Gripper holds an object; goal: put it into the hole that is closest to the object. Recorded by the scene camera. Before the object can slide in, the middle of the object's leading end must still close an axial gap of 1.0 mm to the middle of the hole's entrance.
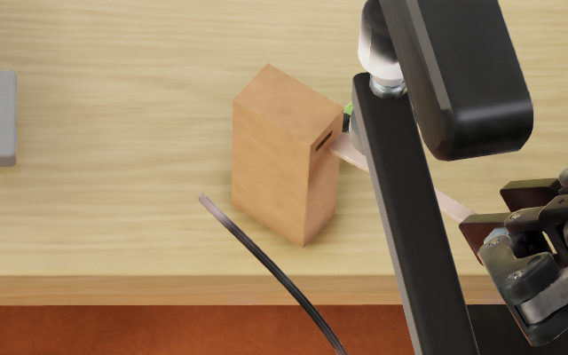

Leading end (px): (334, 140)
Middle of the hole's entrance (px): (324, 141)
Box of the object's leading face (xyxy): [327, 130, 341, 149]
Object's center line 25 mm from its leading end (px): (382, 168)
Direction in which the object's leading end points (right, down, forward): [-0.81, -0.49, 0.32]
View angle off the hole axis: 72 deg
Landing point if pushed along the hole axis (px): (332, 138)

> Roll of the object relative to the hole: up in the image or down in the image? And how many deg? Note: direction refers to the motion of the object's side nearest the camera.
0 deg

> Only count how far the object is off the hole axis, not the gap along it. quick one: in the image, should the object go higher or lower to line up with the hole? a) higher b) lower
b

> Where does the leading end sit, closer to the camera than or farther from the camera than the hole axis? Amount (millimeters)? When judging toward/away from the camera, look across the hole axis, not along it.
8.7 mm farther

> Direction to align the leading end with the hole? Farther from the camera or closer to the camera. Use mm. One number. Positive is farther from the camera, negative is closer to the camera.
-8.7
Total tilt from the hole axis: 0 deg
